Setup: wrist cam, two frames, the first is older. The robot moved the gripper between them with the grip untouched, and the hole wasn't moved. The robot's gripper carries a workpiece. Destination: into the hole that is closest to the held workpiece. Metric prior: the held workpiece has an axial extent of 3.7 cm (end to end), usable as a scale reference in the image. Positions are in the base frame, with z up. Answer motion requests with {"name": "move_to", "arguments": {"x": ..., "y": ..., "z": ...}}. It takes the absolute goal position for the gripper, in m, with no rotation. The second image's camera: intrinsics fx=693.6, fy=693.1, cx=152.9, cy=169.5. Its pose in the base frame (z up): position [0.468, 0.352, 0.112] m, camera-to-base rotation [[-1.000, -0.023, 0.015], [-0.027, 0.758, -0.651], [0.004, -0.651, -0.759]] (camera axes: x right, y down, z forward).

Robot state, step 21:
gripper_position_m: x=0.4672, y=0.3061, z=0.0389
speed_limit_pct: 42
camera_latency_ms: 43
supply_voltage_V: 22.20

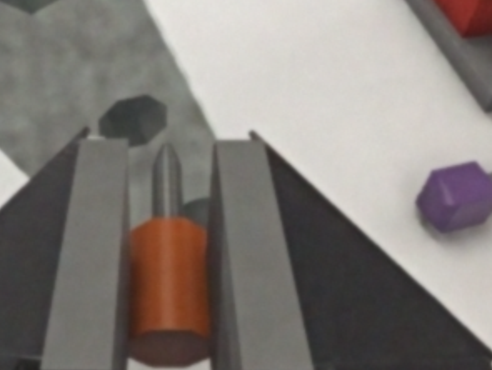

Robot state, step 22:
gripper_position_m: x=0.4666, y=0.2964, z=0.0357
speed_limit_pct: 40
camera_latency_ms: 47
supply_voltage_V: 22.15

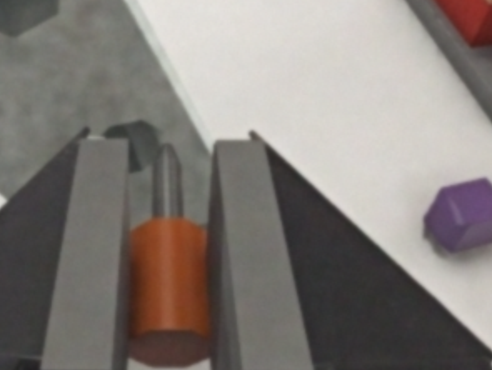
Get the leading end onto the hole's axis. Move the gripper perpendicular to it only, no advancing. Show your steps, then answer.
Now at x=0.4666, y=0.2964, z=0.0357
Move by x=0.0056, y=0.0019, z=-0.0036
x: 0.4666 + 0.0056 = 0.4722
y: 0.2964 + 0.0019 = 0.2983
z: 0.0357 - 0.0036 = 0.0321
=> {"name": "move_to", "arguments": {"x": 0.4722, "y": 0.2983, "z": 0.0321}}
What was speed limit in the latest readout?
40%
